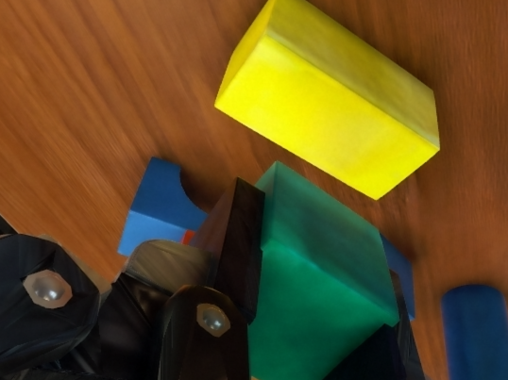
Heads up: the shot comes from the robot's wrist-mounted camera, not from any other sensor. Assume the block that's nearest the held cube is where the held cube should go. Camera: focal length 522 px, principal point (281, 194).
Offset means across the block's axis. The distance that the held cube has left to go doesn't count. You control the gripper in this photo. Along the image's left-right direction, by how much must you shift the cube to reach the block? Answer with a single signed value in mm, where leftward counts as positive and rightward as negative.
-6.6 mm
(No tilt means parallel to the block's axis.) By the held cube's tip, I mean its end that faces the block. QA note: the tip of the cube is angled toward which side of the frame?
Left
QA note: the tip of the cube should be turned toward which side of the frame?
Right
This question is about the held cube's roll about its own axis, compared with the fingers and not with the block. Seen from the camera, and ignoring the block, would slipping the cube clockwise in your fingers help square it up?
No
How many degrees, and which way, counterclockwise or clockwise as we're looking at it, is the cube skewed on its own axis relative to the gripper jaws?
2 degrees clockwise
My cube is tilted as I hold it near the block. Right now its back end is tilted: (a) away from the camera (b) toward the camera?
b
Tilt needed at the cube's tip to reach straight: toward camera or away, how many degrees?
Toward, 17°
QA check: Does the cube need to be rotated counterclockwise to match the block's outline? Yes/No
Yes
